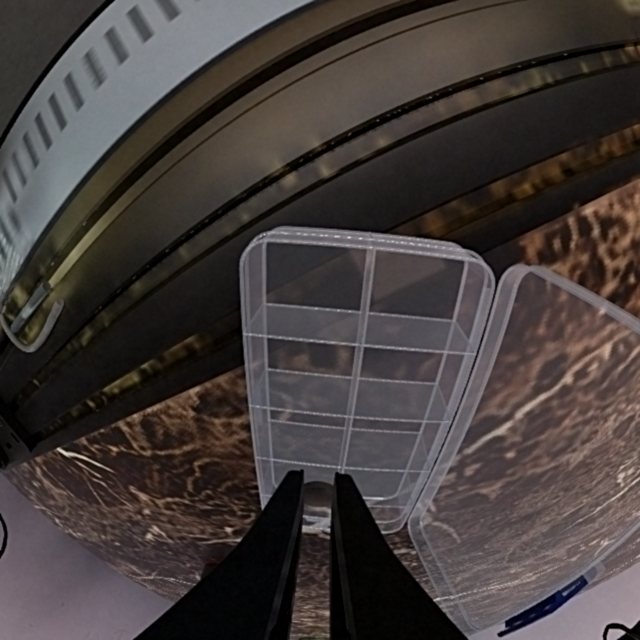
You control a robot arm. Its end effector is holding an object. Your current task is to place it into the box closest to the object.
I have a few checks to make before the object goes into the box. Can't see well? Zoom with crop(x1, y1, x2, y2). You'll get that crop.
crop(190, 320, 450, 580)
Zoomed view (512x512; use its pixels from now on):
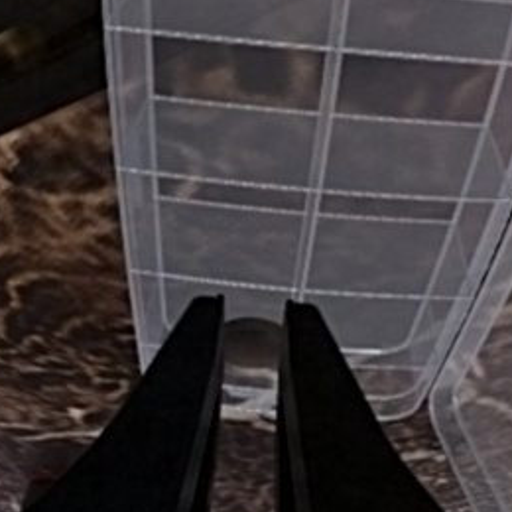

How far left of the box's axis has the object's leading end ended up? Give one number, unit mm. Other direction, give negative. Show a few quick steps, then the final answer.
Leading end at x=253, y=332, box at x=216, y=235
Gap along the axis ≈ 10.9 mm
Pushed straight in, it lands at x=259, y=281
Its miss has a component of 50.0 px right
Scale that way ≈ 5.98 px/mm
Offset = 50.0 / 5.98 = 8.4 mm
Answer: -8.4

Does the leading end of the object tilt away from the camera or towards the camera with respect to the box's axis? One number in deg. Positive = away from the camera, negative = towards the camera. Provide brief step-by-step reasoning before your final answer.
Leading end at x=253, y=332
10 mm back along its center line: x=249, y=383
If it were straight, that would be at x=247, y=383
The difference has a component of 0.1 px away from the camera
At about 3.1 px/mm, that's 0.1 / 3.1 = 0.0 mm
Its rear end leans asin(0.0 / 10) = 0° that way
Answer: 0

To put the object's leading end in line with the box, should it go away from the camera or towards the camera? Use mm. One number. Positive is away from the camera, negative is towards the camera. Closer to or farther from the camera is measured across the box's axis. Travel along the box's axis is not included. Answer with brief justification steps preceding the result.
Leading end at x=253, y=332, box at x=216, y=235
Gap along the axis ≈ 10.9 mm
Pushed straight in, it lands at x=259, y=281
Its miss has a component of 39.2 px away from the camera
Scale that way ≈ 3.77 px/mm
Offset = 39.2 / 3.77 = 10.4 mm
Answer: -10.4

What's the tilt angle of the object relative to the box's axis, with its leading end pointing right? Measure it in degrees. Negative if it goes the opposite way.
-2

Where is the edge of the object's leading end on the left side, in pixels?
x=216, y=327

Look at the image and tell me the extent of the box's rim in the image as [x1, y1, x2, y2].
[120, 170, 316, 289]

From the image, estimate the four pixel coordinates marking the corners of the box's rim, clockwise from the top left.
x=120, y=170, x=316, y=192, x=300, y=289, x=131, y=269

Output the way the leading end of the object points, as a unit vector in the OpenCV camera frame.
[0.07, -0.44, 0.89]
